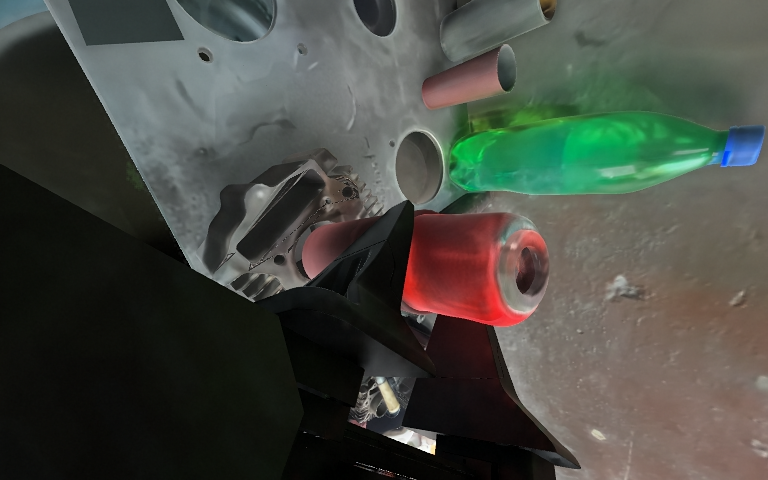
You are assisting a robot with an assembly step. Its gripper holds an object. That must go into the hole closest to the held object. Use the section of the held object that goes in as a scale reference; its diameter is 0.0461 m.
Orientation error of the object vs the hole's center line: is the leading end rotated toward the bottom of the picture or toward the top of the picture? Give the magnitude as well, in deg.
Down, 7 deg

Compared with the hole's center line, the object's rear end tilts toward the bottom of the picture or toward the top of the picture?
Up

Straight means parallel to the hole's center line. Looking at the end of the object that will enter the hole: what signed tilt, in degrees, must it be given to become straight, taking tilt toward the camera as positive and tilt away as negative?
8°
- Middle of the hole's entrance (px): (326, 253)
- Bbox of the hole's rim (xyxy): [296, 221, 352, 283]
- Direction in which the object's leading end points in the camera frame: [-0.59, 0.02, 0.80]
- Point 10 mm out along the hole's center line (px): (333, 255)
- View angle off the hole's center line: 31 deg
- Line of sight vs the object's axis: 26 deg
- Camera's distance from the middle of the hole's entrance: 21.0 cm
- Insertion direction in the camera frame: [-0.65, -0.14, 0.74]
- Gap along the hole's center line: 9.3 mm
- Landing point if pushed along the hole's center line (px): (326, 253)
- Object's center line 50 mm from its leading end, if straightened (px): (376, 270)
